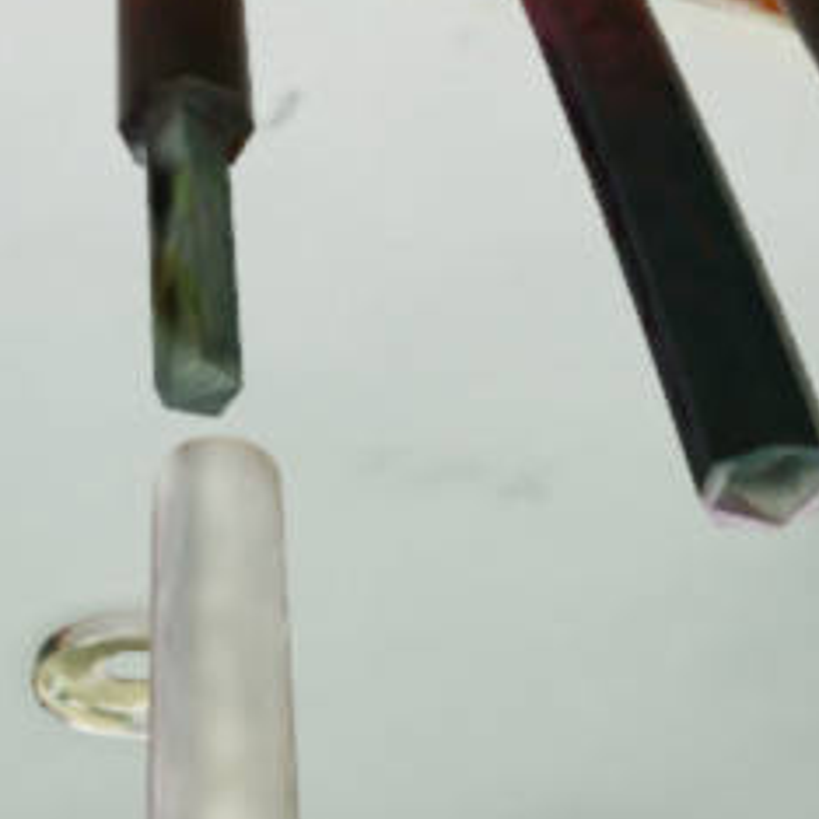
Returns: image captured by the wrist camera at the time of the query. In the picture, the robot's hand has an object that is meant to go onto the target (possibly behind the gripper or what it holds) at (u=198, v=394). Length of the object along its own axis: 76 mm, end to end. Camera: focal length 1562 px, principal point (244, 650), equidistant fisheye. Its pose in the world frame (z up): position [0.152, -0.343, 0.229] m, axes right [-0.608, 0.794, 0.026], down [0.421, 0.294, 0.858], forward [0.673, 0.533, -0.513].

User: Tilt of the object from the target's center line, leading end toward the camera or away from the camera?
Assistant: away
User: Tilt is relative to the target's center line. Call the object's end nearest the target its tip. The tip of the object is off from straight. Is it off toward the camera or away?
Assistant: away
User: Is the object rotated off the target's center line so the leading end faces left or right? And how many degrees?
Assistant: right, 0.2 degrees
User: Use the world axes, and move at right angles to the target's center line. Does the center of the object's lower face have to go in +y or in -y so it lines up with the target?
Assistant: -y
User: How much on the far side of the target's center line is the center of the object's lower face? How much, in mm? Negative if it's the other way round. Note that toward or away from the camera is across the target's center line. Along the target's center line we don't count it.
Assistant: 0.8
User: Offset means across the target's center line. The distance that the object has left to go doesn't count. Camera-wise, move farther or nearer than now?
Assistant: Nearer
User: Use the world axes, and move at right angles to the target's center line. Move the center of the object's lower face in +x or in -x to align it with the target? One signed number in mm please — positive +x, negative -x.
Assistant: 0.3
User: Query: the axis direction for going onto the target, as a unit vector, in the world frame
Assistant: [0.00, 0.00, -1.00]
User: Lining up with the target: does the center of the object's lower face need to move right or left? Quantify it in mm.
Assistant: left, 1.7 mm
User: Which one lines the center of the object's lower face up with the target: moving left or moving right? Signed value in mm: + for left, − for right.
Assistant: 1.7
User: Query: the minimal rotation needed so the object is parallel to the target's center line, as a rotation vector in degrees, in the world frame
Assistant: [-4, 5, 0]
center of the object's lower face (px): (216, 481)
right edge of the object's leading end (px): (281, 480)
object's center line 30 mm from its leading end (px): (221, 742)
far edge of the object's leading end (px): (217, 524)
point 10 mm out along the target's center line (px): (199, 474)
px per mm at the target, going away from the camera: 6.5
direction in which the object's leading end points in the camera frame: [-0.02, -0.80, 0.60]
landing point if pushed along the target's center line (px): (215, 399)
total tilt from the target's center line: 6.3 degrees
